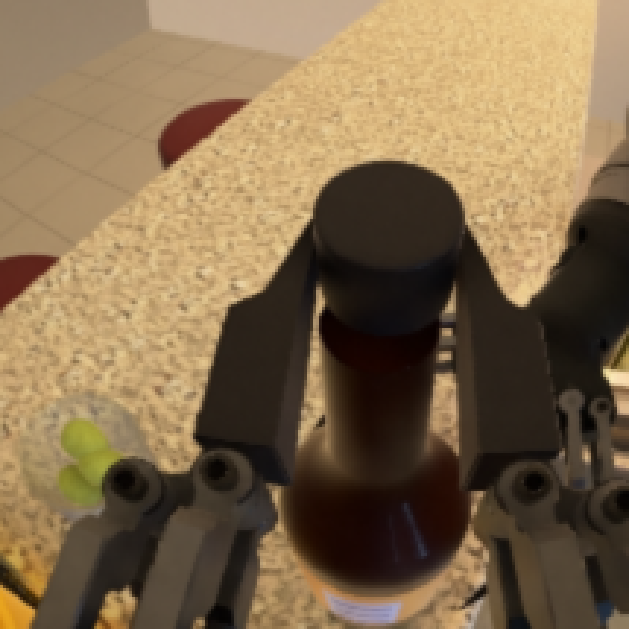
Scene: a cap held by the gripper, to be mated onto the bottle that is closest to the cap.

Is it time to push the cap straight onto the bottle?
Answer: No. Swing the cap's upper end 7 degrees to the far side, pivoting on its leading end. Move the cap 1.1 mm left and 8.2 mm to the near side. Then push it straight on.

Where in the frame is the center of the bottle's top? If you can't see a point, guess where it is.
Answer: (380, 320)

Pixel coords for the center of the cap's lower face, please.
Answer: (386, 278)

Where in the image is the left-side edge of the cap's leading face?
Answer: (319, 275)

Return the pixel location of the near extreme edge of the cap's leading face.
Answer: (384, 336)

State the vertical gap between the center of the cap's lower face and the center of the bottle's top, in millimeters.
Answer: 5.5 mm

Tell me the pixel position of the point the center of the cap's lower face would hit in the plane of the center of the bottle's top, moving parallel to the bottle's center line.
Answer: (385, 294)
